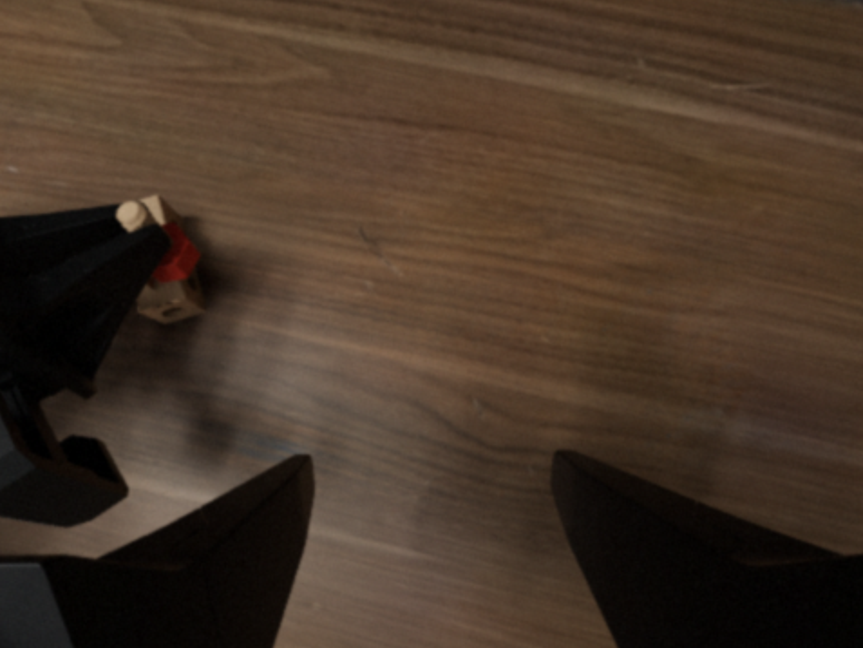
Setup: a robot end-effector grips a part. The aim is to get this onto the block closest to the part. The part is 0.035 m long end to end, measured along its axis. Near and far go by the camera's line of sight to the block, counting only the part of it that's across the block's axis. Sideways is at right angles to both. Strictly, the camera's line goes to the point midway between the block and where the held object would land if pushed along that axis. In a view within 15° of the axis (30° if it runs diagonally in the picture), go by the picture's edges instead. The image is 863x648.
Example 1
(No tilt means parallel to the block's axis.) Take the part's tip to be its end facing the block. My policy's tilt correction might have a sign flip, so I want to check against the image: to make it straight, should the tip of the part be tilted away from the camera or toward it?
The tip should be tilted away from the camera.
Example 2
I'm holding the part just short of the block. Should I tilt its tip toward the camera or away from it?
Away from the camera.
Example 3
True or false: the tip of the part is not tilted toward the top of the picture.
True
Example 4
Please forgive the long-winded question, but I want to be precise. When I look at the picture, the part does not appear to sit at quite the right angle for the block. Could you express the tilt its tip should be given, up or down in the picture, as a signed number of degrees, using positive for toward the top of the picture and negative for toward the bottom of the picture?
+9.3°
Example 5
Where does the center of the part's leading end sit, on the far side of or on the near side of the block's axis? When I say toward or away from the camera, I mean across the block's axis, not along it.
near side
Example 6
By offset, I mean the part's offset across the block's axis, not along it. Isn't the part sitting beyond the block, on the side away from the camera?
No
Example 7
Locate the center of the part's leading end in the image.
[174, 260]
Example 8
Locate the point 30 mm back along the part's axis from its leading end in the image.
[136, 219]
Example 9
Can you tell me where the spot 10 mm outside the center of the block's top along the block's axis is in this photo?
[136, 245]
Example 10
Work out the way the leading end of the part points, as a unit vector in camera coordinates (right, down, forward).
[0.11, 0.29, 0.95]
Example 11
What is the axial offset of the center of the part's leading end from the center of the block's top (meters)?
0.0153 m
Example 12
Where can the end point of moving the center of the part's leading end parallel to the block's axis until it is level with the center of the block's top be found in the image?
[189, 271]
